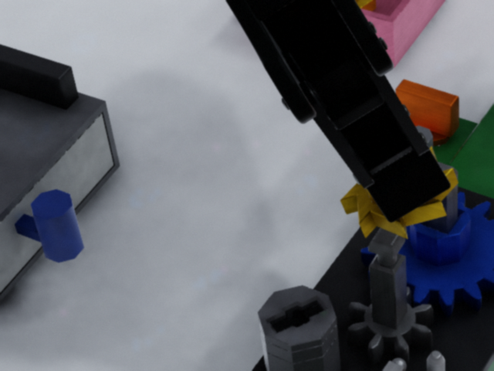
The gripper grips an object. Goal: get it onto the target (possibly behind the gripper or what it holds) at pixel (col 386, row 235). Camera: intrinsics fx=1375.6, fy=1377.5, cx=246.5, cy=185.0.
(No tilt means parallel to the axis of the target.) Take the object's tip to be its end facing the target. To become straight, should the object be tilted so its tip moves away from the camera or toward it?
It should be tilted so its tip moves away from the camera.
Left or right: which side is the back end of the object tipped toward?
Left
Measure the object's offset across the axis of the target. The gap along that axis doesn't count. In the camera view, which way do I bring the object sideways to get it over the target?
To the left
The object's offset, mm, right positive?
4.7 mm
